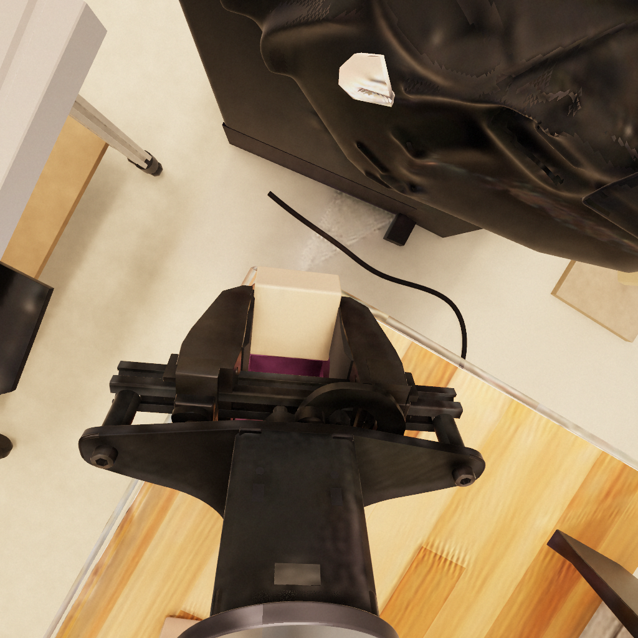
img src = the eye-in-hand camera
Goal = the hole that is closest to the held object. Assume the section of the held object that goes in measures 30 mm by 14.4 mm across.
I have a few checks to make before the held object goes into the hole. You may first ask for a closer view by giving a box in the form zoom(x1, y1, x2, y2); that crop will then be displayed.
zoom(170, 230, 360, 420)
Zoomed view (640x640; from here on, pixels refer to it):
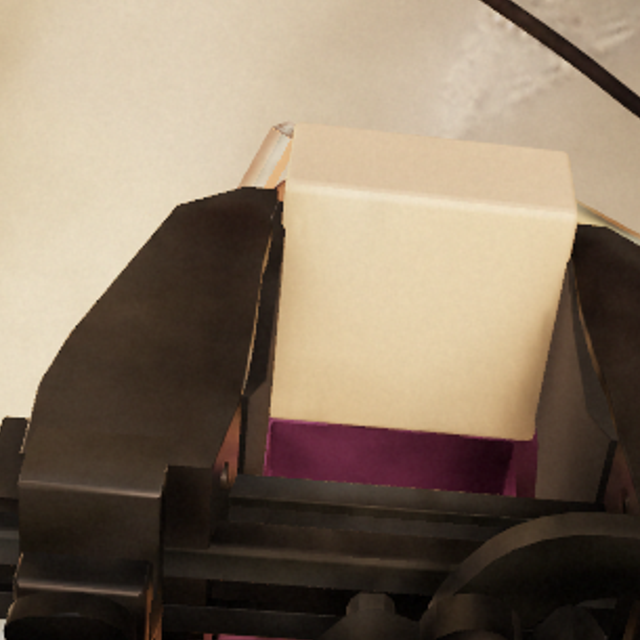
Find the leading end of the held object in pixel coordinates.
(402, 394)
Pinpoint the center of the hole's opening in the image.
(391, 476)
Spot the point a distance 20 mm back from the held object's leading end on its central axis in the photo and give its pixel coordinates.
(422, 250)
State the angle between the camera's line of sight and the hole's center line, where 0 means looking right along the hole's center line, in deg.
42°
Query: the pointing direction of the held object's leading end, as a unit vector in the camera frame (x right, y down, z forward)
[-0.15, 0.82, 0.55]
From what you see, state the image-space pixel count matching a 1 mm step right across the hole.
8.2
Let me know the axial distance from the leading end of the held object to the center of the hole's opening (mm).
13.9 mm
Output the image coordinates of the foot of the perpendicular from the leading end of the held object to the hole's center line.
(403, 396)
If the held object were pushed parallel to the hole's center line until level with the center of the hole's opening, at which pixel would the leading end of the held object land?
(390, 474)
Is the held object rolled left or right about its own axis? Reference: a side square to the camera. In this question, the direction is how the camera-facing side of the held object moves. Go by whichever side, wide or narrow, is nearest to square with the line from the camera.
Right
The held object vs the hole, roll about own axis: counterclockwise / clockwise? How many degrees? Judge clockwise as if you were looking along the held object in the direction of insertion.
0°
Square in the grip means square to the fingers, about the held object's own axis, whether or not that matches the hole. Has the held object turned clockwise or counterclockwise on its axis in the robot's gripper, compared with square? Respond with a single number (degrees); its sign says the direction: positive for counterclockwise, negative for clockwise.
0
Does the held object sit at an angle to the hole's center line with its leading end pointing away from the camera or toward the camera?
Toward
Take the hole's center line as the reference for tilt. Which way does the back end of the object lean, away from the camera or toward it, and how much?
Away from the camera, 7 degrees.
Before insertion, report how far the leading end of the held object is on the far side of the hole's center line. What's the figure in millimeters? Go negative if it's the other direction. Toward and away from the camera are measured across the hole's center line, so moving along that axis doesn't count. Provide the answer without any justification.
0.3
